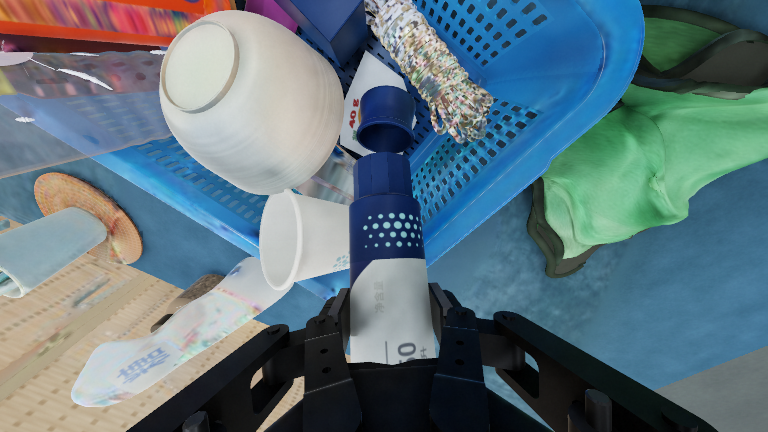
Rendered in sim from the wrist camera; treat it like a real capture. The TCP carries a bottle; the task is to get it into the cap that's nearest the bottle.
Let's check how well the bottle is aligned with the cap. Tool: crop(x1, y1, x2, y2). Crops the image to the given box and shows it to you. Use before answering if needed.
crop(220, 10, 590, 380)
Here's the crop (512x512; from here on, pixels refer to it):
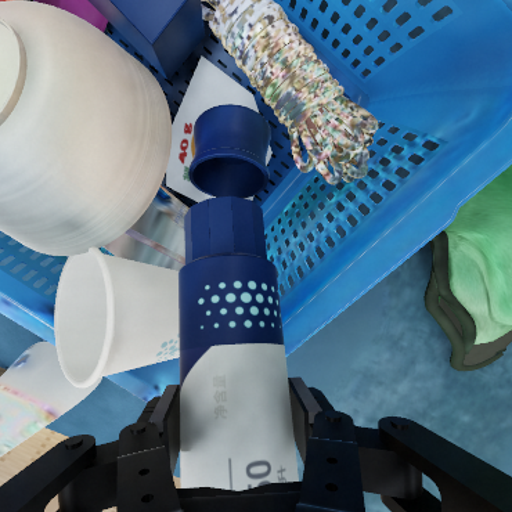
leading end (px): (224, 217)
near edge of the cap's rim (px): (230, 156)
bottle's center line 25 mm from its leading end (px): (226, 261)
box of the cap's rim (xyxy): [192, 157, 264, 197]
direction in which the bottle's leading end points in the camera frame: [-0.06, -0.96, 0.29]
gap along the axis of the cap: 31.1 mm
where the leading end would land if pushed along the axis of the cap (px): (228, 165)

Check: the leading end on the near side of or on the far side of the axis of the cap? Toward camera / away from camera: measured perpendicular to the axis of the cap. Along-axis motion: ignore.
near side

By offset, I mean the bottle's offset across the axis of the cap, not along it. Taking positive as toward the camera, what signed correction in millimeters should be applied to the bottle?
-13.7 mm

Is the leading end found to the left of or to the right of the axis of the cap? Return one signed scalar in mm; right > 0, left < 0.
-1.0

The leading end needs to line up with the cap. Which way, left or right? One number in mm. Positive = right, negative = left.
1.0

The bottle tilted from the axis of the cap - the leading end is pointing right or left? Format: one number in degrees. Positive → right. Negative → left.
-7

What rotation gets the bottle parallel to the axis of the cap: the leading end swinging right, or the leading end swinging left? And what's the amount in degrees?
right, 7°

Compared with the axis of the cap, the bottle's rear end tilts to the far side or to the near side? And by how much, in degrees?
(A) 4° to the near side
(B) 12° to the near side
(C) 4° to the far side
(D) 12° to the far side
A

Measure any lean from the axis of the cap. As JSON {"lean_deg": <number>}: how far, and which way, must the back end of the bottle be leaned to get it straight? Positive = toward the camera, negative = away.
{"lean_deg": -4}
